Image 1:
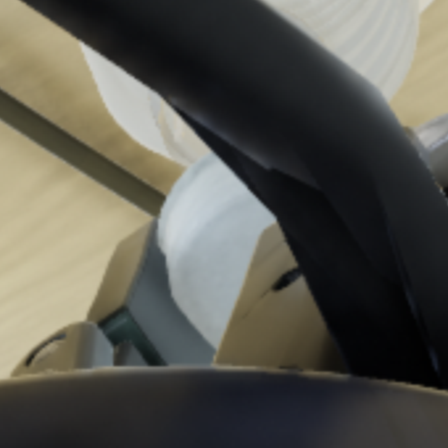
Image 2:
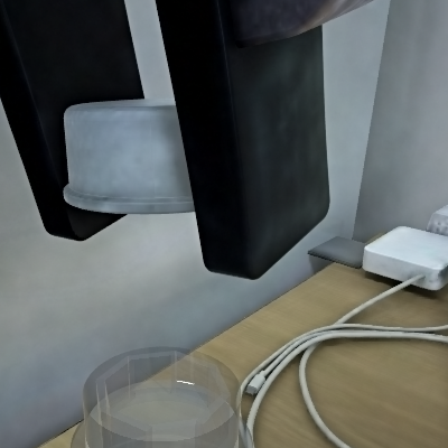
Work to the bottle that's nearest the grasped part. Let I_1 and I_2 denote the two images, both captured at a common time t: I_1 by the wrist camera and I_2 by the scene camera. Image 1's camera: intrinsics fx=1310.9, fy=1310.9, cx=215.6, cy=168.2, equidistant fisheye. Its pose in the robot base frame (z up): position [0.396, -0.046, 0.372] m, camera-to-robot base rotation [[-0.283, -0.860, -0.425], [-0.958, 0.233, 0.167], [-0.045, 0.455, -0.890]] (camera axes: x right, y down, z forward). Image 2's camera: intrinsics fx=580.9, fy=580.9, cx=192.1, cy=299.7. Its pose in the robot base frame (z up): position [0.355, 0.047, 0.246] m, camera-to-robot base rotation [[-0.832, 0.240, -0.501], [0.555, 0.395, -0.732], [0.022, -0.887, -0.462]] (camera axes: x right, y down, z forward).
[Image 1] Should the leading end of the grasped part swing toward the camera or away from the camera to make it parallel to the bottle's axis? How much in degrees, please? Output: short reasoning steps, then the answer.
If it were straight, the grasped part would be seen about 30° from end-on
It's seen about 29° from end-on
Its back end leans 30 - 29 = 1° toward the camera, so its leading end points away from the camera
Final answer: toward, 1 degree
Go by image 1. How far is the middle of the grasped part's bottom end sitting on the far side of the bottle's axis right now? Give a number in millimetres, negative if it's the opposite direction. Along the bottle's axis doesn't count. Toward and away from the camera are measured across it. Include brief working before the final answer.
Image 1: leading end at x=266, y=233, bottle at x=241, y=121
Image 2: leading end at x=167, y=191, bottle at x=162, y=386
Let g be the gap along the axis, d the offset away from image 1's camera, and s the offset to the right in image 1
s ≈ 4.2 mm
In image 1 it looks 14.5 mm out along the axis: 0.42 g + 0.91 d - 0.02 s = 14.5
In image 2 it looks 27.5 mm out along the axis: 0.81 g + 0.13 d + 0.57 s = 27.5
Solving: g = 30.7 mm, d = 1.9 mm
Final answer: +1.9
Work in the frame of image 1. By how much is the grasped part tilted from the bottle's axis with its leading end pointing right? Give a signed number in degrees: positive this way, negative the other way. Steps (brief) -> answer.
Leading end at x=266, y=233
10 mm back along its center line: x=275, y=271
If it were straight, that would be at x=265, y=273
The difference has a component of 9.6 px right
At about 7.98 px/mm, that's 9.6 / 7.98 = 1.2 mm
Its back end leans asin(1.2 / 10) = 7° that way, so its leading end points left
Final answer: -7
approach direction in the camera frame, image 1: [0.04, -0.45, 0.89]
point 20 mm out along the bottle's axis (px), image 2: x=162, y=273
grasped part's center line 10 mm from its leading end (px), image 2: x=163, y=118
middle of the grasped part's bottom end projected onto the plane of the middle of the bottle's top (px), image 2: x=167, y=370
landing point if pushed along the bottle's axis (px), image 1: x=268, y=133
